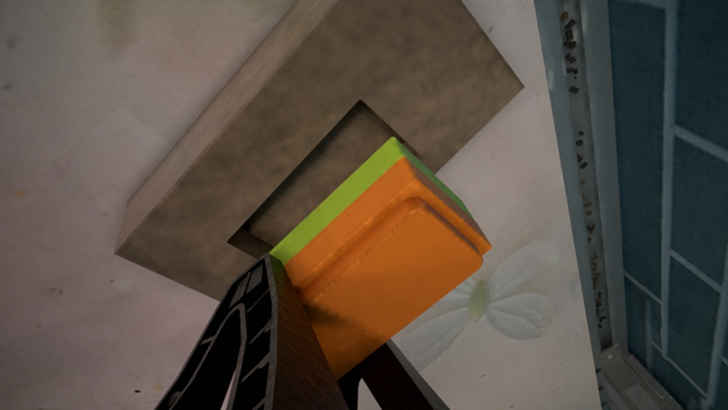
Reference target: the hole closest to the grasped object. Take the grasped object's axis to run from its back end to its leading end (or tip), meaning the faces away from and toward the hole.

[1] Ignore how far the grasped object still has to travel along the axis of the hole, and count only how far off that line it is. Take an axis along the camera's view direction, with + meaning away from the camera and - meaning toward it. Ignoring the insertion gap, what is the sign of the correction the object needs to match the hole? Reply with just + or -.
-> +
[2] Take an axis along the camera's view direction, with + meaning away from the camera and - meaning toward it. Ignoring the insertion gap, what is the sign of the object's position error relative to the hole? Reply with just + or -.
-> -
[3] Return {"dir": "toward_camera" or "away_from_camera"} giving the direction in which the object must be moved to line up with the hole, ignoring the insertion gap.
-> {"dir": "away_from_camera"}
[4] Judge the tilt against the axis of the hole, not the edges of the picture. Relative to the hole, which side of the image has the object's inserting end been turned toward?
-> Right
